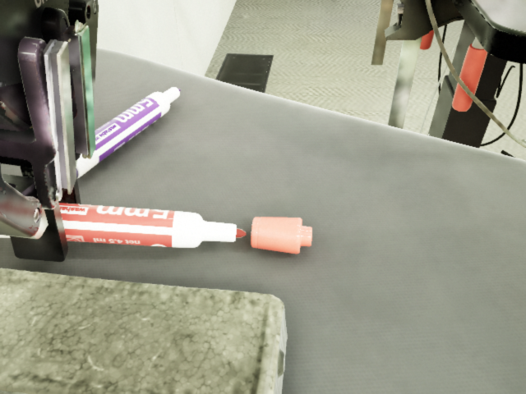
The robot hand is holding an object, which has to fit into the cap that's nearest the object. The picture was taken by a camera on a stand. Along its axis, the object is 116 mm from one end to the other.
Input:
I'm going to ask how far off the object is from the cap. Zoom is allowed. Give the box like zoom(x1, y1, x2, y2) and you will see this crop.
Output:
zoom(170, 160, 270, 260)
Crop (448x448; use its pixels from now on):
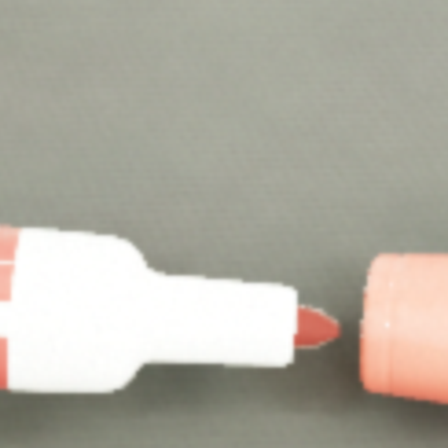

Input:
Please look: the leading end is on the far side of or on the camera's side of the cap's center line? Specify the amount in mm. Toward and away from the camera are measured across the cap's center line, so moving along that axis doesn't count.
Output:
Can't tell exactly from this view: somewhere between 11.0 mm to the camera's side and 5.0 mm to the far side. I'd look again from closer, or from another side.

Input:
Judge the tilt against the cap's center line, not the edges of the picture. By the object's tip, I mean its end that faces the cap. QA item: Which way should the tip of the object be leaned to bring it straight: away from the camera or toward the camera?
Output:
The tip should be leaned 12° toward the camera.

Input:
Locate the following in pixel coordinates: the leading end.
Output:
[338, 329]

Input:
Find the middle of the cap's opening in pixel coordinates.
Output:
[370, 322]

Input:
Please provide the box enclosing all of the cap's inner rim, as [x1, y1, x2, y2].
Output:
[361, 263, 377, 381]

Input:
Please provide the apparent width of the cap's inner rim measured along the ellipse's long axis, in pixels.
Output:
119 px

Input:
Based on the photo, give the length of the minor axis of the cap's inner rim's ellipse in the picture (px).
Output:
13 px

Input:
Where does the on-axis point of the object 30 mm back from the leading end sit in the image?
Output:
[63, 311]

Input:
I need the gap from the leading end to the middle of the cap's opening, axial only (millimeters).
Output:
2.7 mm

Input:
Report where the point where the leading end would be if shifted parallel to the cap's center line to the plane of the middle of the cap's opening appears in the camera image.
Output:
[362, 331]
